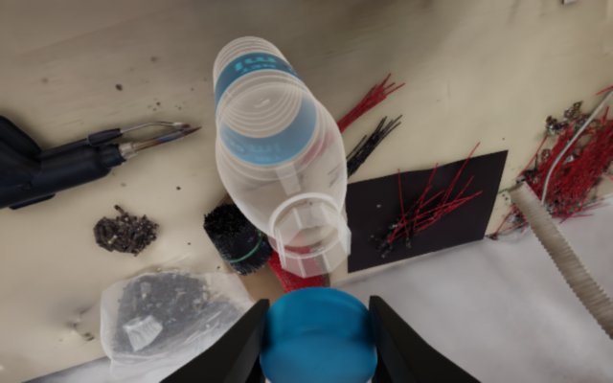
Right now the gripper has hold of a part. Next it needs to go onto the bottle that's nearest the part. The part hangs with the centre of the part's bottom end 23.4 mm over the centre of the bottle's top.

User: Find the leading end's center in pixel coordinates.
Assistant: (318, 324)
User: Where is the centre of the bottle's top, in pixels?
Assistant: (316, 251)
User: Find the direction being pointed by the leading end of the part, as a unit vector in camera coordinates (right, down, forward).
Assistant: [0.02, -0.50, 0.87]
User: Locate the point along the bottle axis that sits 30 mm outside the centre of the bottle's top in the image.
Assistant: (343, 324)
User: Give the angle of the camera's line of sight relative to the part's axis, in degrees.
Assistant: 51°
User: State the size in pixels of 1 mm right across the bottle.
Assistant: 2.9
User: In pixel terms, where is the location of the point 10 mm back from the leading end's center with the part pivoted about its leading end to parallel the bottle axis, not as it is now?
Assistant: (327, 355)
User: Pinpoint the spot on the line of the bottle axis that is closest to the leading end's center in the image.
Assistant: (336, 305)
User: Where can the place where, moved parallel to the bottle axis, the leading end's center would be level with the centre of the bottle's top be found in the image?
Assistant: (301, 269)
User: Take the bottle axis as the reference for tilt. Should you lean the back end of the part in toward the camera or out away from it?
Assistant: away
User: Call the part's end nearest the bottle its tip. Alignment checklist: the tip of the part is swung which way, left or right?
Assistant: right
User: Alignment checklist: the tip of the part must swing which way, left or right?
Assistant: left
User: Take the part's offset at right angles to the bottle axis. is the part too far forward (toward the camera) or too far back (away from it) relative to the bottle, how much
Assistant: too far back, 6.2 mm
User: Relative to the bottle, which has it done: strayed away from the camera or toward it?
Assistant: away
